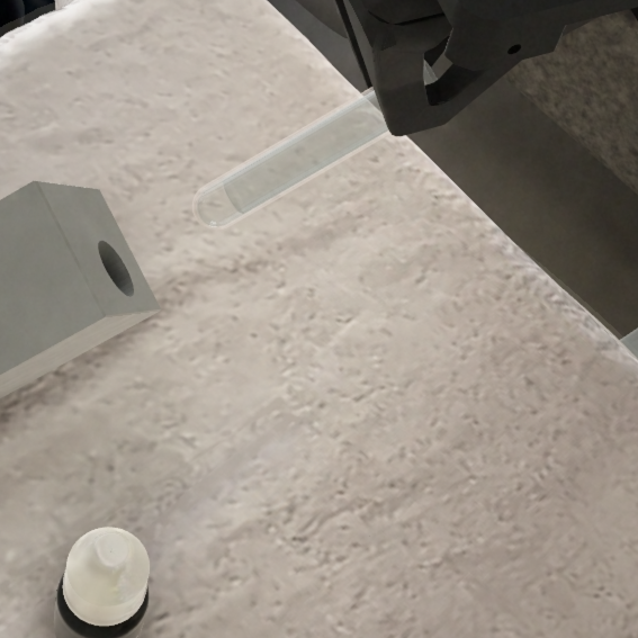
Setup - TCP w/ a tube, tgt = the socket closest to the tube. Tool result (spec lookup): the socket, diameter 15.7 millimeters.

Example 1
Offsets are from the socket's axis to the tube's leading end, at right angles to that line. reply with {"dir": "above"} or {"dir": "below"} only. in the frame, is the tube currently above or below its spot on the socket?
{"dir": "above"}
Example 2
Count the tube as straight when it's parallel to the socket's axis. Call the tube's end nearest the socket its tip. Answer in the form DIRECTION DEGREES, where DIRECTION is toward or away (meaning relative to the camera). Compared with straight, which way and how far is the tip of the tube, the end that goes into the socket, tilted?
away 3
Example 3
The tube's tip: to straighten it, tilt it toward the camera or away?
Toward, by 3°.
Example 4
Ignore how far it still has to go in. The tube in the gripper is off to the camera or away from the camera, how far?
To the camera, 2 mm.
